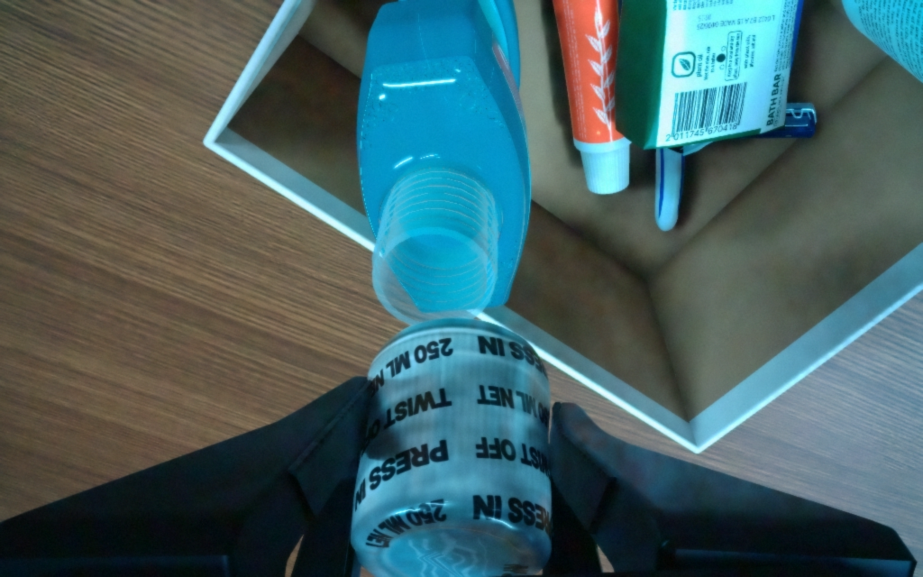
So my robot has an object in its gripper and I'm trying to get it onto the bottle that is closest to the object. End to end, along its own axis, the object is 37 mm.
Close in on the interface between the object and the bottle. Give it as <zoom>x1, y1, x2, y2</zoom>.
<zoom>140, 27, 690, 577</zoom>
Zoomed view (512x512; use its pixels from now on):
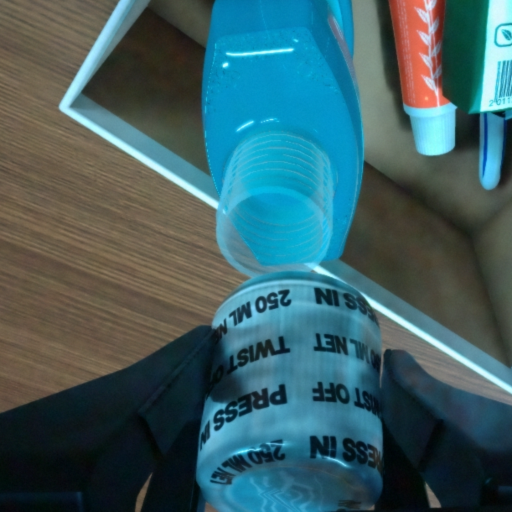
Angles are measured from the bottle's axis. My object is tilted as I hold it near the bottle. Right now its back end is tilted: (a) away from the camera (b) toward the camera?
a
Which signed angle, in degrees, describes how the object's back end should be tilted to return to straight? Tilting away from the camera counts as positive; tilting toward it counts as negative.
-13°
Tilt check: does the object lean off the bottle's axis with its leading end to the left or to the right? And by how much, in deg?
1 degree left
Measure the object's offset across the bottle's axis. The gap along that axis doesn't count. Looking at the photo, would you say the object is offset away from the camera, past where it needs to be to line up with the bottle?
Yes
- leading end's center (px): (296, 318)
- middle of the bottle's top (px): (273, 235)
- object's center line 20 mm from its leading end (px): (292, 408)
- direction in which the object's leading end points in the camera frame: [0.03, -0.74, 0.67]
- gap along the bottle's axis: 13.6 mm
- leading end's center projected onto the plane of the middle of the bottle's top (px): (298, 277)
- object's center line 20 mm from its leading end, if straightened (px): (292, 391)
